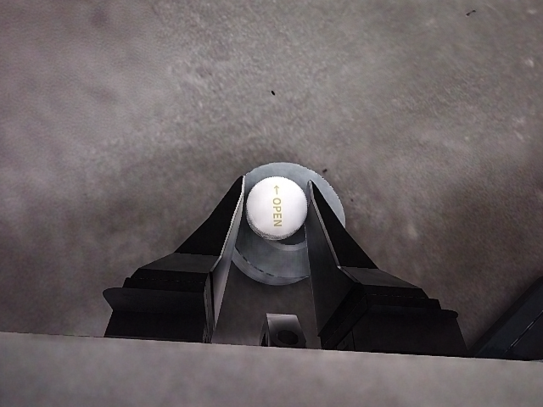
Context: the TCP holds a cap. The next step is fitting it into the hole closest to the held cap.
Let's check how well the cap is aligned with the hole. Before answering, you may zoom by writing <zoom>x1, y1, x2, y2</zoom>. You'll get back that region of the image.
<zoom>220, 140, 370, 290</zoom>
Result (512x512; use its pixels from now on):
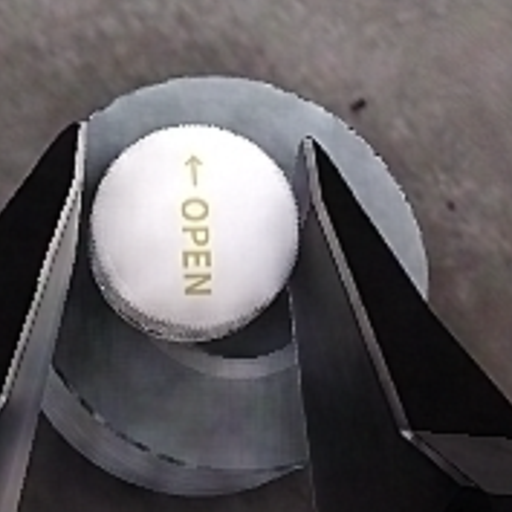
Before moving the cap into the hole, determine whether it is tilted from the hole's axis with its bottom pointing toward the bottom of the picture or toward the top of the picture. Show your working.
Bottom at x=186, y=245
10 mm back along its center line: x=193, y=231
If it were straight, that would be at x=199, y=223
The difference has a component of 8.7 px toward the bottom of the picture
At about 6.48 px/mm, that's 8.7 / 6.48 = 1.3 mm
Its rear end leans asin(1.3 / 10) = 7° that way, so its bottom points toward the top of the picture
Answer: up
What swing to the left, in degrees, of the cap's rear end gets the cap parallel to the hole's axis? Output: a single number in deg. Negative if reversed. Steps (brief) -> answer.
Bottom at x=186, y=245
10 mm back along its center line: x=193, y=231
If it were straight, that would be at x=199, y=223
The difference has a component of 5.9 px to the left
At about 6.76 px/mm, that's 5.9 / 6.76 = 0.9 mm
Its rear end leans asin(0.9 / 10) = 5° that way, so its bottom points to the right
Answer: -5
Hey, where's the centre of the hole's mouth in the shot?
x=232, y=261
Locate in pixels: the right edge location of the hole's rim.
x=328, y=266
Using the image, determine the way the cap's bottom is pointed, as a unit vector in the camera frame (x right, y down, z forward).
[-0.10, 0.22, 0.97]
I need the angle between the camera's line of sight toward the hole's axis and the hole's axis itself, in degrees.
23
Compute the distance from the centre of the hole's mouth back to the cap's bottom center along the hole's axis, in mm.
5.8
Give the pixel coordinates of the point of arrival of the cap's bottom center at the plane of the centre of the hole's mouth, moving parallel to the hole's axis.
x=179, y=256
